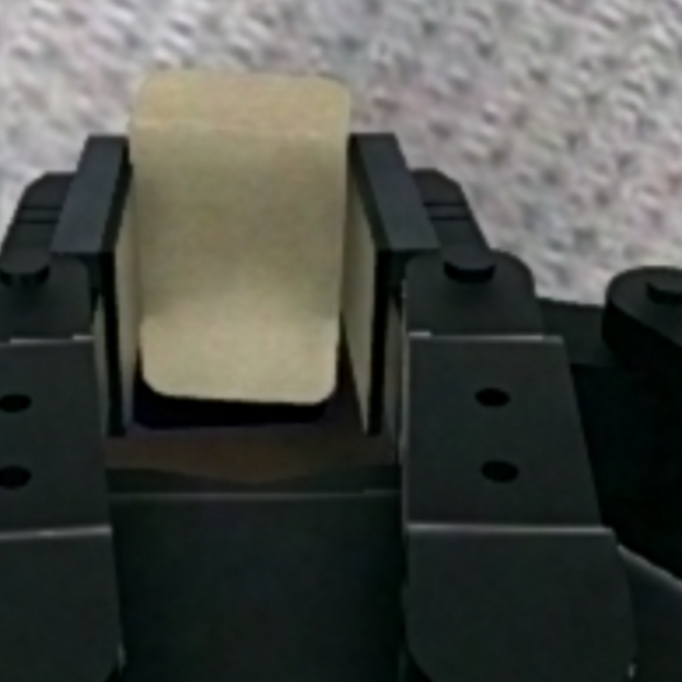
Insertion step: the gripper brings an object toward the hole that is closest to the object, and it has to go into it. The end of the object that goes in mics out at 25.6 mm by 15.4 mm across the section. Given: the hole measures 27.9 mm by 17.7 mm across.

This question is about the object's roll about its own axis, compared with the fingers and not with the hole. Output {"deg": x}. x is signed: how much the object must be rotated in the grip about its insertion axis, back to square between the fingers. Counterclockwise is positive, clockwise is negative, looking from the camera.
{"deg": 7}

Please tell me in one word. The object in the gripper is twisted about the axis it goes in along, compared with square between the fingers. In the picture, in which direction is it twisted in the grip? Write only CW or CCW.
CW

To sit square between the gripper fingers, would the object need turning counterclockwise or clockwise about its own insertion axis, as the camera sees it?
Counterclockwise

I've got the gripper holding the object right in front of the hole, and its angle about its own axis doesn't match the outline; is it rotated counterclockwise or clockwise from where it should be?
It's rotated 8° clockwise from where it should be.

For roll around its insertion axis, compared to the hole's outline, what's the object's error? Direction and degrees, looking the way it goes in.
Clockwise 8°

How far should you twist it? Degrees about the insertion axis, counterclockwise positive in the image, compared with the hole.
+8

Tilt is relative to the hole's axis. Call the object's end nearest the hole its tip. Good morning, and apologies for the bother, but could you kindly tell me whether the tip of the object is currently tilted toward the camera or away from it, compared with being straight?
Toward

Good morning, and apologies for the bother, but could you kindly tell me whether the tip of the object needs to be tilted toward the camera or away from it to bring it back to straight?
Away

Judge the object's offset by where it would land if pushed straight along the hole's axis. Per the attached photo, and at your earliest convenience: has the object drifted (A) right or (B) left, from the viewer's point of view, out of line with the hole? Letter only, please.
A

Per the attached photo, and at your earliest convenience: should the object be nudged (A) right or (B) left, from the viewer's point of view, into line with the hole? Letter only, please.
B

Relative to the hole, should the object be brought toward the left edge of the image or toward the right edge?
It should be brought toward the left edge.
